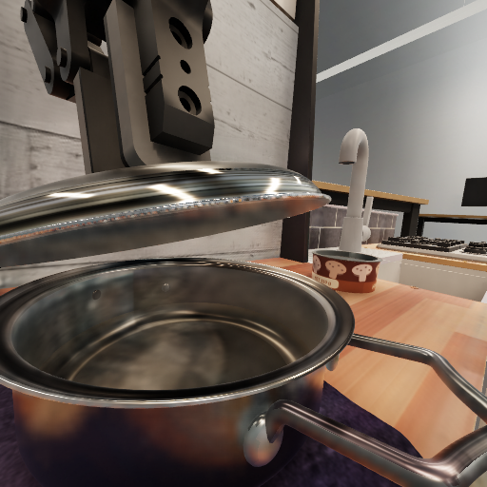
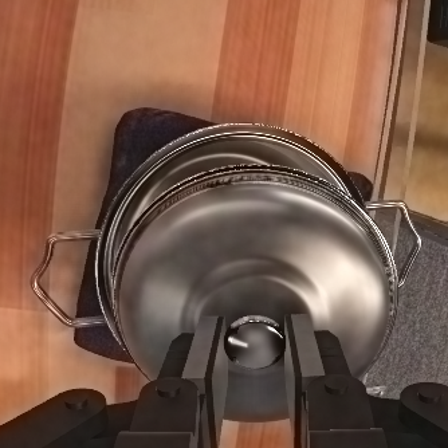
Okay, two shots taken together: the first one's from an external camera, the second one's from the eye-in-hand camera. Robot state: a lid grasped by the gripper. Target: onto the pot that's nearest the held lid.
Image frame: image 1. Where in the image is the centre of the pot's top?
(192, 290)
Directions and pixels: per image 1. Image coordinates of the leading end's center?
(174, 236)
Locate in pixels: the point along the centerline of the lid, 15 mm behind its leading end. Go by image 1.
(164, 187)
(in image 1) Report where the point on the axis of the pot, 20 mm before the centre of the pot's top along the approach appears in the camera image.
(194, 231)
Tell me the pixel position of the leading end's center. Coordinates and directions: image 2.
(254, 308)
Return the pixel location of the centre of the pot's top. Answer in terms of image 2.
(241, 268)
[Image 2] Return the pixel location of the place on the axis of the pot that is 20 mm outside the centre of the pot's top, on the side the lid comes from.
(257, 288)
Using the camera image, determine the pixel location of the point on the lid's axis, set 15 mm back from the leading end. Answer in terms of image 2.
(254, 332)
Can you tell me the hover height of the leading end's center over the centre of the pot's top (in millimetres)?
18.4
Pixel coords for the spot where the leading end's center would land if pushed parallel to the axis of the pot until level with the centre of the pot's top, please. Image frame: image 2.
(240, 288)
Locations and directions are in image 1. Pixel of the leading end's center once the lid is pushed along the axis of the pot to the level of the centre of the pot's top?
(173, 295)
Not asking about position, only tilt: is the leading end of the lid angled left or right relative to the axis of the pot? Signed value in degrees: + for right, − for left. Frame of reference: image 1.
13
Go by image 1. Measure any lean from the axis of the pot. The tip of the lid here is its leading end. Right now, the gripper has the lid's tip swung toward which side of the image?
Right
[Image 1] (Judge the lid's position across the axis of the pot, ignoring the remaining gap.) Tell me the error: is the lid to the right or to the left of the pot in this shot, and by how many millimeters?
To the left, 6.1 millimeters
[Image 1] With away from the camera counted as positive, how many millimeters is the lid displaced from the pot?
-3.7 mm
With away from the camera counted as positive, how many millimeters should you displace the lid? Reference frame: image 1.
3.7 mm
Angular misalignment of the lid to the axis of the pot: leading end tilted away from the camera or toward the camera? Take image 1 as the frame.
Toward
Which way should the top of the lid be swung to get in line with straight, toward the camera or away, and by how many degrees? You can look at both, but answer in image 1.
Toward the camera, 10°
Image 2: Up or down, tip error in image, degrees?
Up 5°
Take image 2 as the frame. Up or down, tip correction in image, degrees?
Down 5°
